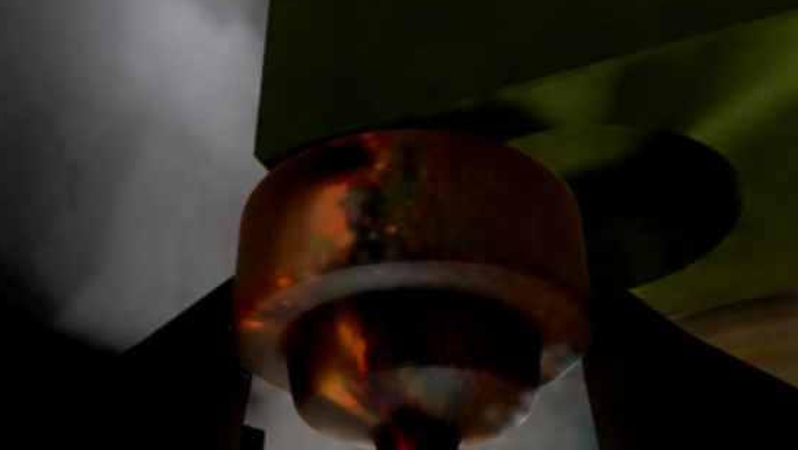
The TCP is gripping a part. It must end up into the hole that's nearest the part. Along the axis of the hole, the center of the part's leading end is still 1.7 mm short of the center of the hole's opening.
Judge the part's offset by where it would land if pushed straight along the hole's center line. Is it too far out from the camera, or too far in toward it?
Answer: Too far in toward the camera, 5.9 mm.
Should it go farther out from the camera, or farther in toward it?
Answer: Farther out from the camera, 5.9 mm.
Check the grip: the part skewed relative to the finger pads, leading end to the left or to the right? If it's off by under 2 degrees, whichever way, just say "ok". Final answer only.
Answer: ok
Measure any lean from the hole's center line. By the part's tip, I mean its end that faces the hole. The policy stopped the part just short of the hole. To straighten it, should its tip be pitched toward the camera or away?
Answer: Its tip should be pitched toward the camera.
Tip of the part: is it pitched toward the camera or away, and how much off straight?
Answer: Away, 2°
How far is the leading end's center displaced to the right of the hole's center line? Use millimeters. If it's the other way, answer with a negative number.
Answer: -27.7
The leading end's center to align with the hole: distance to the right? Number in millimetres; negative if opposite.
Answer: 27.7
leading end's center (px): (411, 232)
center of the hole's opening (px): (572, 226)
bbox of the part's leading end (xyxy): [241, 126, 579, 310]
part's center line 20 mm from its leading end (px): (413, 341)
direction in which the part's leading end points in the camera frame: [-0.03, -0.78, 0.62]
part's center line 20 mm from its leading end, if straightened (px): (414, 342)
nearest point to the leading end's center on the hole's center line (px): (573, 235)
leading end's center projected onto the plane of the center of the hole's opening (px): (411, 223)
